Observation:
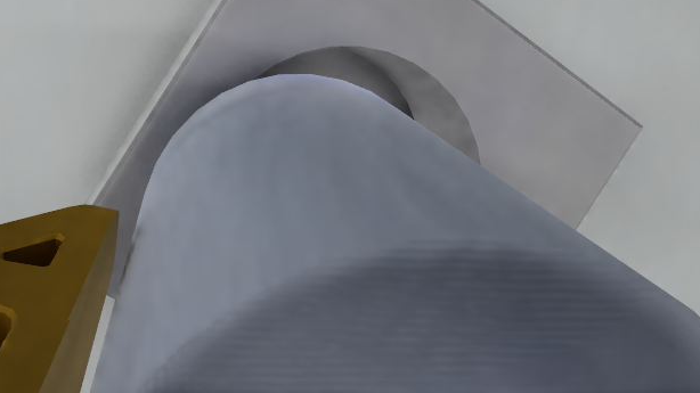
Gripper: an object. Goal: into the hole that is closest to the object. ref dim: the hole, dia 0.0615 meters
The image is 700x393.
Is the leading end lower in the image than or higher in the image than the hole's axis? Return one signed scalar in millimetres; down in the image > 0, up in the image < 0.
3

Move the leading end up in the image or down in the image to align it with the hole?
Up

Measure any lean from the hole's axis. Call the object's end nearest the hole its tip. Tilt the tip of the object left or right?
Left

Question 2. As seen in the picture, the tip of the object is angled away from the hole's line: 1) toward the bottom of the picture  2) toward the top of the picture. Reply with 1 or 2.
1

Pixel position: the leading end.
[297, 223]

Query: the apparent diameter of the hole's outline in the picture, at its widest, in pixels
294 px

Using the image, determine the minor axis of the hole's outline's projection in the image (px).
276 px

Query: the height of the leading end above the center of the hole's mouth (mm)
9 mm

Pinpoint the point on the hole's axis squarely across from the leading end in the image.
[356, 204]

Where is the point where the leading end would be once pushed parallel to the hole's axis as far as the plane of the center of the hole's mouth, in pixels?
[289, 211]

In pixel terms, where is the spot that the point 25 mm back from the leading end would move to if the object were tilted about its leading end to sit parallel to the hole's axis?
[325, 266]
